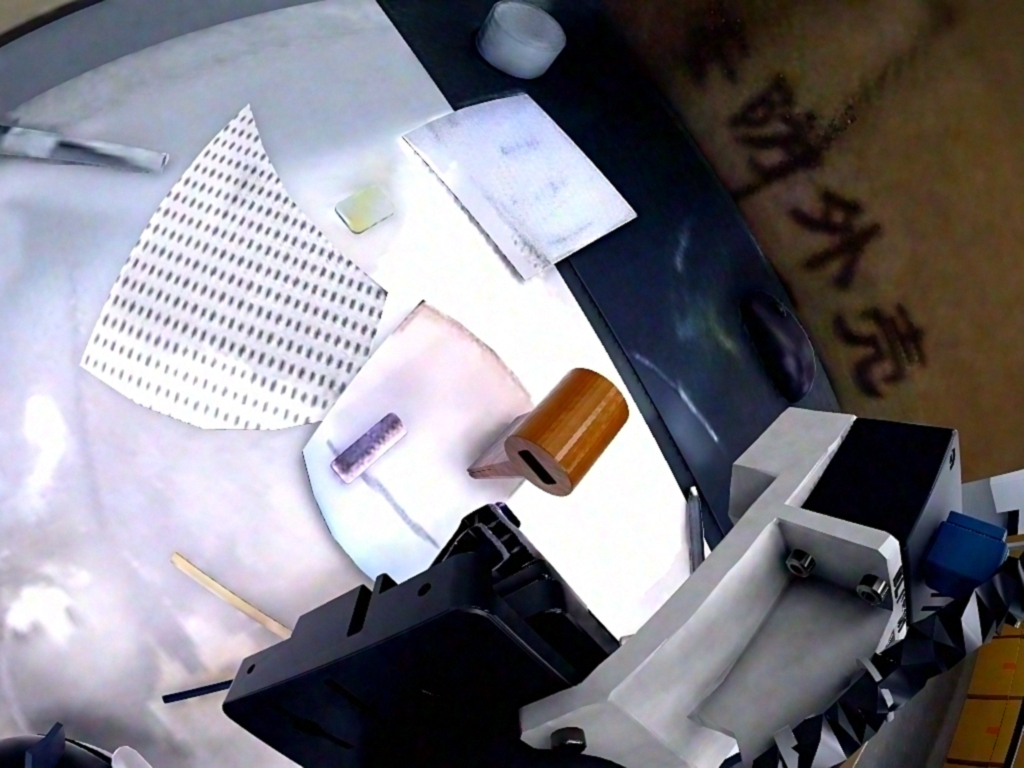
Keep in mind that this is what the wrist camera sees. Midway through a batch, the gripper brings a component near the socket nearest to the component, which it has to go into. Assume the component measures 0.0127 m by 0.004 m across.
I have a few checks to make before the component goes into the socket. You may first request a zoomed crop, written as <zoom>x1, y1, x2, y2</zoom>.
<zoom>480, 420, 590, 530</zoom>
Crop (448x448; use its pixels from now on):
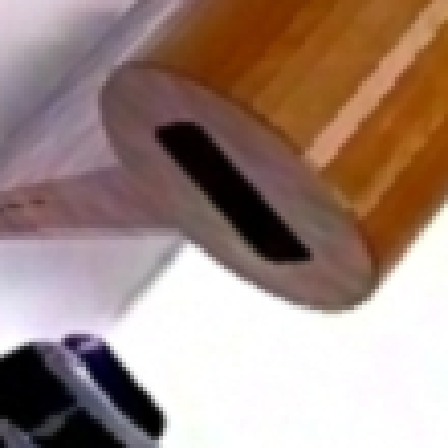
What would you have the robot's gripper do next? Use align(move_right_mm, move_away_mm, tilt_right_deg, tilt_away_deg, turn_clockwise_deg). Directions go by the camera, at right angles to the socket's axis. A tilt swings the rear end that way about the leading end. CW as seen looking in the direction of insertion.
align(-3.3, -2.8, 0, 0, -8)
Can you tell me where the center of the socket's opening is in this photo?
(231, 194)
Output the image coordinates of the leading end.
(125, 373)
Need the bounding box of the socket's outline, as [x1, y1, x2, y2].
[147, 119, 317, 263]
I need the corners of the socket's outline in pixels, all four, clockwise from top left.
(147, 128), (194, 119), (317, 260), (266, 263)
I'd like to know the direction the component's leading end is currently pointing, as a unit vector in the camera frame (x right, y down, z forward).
[0.62, -0.62, 0.47]
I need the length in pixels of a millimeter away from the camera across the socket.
4.4
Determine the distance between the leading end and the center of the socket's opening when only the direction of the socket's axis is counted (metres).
0.0187 m
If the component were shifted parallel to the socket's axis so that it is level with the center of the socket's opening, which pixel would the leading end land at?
(251, 226)
